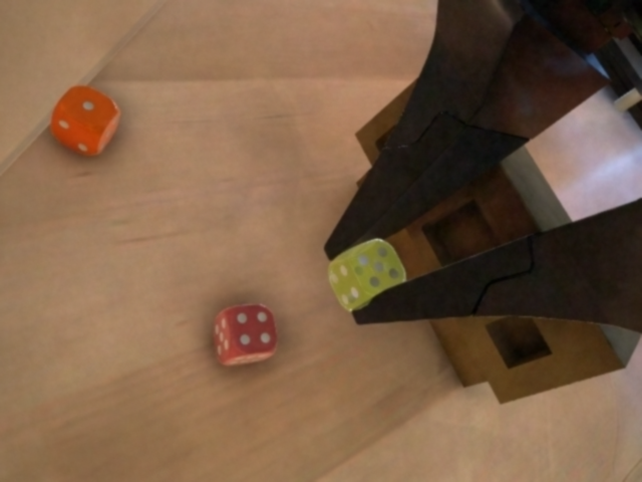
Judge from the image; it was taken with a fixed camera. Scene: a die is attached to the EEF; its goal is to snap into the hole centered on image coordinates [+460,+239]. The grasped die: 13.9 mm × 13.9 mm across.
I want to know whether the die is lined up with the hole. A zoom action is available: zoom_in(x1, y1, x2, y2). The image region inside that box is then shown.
zoom_in(340, 140, 580, 380)
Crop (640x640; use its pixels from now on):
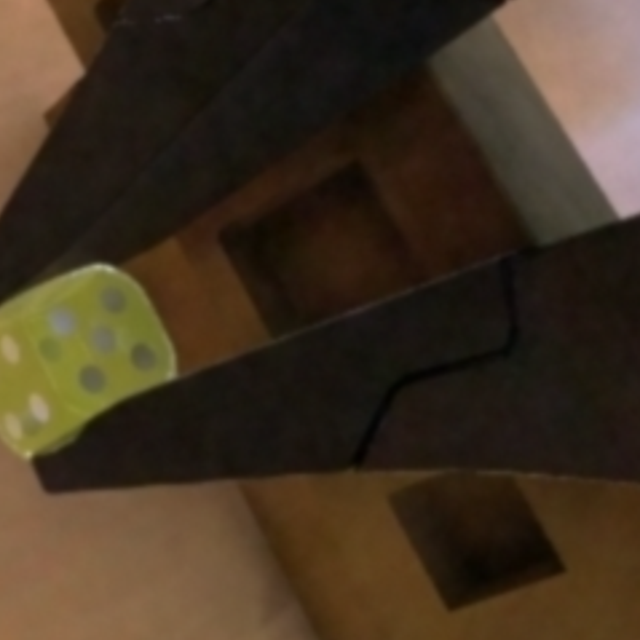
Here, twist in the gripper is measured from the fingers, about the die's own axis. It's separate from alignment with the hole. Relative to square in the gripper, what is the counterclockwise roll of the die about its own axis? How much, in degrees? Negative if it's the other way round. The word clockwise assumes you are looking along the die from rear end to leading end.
0
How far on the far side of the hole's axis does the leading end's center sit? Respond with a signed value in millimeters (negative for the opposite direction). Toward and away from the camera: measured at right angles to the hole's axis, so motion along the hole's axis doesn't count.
13
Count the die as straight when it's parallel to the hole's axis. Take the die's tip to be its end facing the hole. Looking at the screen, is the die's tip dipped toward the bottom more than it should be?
No
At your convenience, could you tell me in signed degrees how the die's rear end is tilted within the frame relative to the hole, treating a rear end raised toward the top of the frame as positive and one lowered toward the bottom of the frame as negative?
-4°
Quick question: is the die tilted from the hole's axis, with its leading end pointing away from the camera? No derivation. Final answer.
no
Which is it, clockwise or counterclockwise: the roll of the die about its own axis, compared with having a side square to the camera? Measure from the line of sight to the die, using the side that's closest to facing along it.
counterclockwise
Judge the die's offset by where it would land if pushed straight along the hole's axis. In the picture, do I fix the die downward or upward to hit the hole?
Fix it upward in the picture.
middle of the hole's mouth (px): (322, 267)
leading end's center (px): (126, 340)
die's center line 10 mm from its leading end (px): (44, 374)
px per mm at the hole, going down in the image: 9.8
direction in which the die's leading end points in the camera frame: [0.83, -0.29, 0.47]
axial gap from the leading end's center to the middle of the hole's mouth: 19 mm
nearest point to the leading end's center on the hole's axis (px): (232, 294)
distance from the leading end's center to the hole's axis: 13 mm
